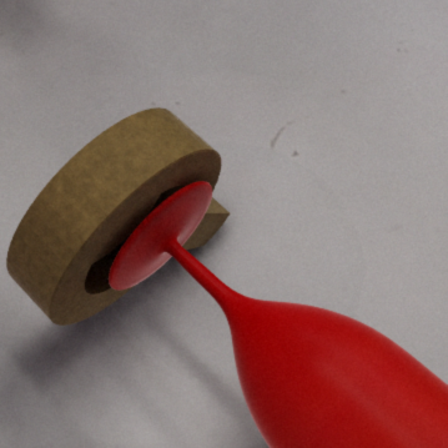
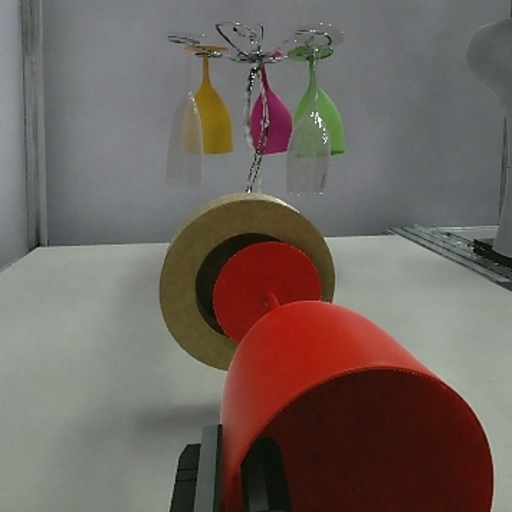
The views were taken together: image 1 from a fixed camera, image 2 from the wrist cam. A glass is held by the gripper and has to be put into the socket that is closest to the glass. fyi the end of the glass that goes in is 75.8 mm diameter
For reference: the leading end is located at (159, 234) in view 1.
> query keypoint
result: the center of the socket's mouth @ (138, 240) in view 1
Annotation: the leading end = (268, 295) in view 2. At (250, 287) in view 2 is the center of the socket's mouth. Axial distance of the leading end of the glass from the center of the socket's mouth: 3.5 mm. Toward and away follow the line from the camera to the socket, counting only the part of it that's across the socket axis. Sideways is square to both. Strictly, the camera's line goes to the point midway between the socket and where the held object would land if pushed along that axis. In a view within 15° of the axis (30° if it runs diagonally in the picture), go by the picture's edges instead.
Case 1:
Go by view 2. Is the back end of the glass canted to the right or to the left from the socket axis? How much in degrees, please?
Right, 1°
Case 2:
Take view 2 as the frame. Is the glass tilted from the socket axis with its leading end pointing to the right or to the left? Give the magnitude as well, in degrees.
Left, 1°
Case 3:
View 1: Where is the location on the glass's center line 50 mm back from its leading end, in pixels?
(228, 299)
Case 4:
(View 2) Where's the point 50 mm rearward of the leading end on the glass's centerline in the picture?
(283, 327)
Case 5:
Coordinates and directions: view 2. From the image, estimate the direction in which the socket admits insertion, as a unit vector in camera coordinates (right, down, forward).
[-0.18, -0.07, 0.98]
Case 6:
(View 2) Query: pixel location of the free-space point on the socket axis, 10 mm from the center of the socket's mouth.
(252, 292)
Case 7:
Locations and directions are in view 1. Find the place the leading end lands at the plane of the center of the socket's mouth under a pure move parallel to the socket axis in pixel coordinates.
(155, 230)
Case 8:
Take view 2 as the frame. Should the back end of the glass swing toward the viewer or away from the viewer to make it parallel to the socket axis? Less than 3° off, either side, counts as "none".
none
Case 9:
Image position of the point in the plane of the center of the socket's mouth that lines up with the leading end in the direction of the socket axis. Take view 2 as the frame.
(267, 293)
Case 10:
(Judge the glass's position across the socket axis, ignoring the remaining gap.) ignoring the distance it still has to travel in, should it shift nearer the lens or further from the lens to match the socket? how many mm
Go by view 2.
nearer the lens, 9.0 mm
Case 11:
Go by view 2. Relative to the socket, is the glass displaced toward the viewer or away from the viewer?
Away from the viewer
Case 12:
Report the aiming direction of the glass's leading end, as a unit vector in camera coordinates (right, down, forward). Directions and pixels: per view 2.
[-0.19, -0.05, 0.98]
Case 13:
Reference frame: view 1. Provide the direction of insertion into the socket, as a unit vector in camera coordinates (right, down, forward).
[-0.65, -0.63, 0.42]
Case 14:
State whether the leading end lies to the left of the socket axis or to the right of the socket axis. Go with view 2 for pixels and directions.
Right
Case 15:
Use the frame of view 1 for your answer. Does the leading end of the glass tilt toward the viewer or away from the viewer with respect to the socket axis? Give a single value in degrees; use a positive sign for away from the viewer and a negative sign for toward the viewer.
1
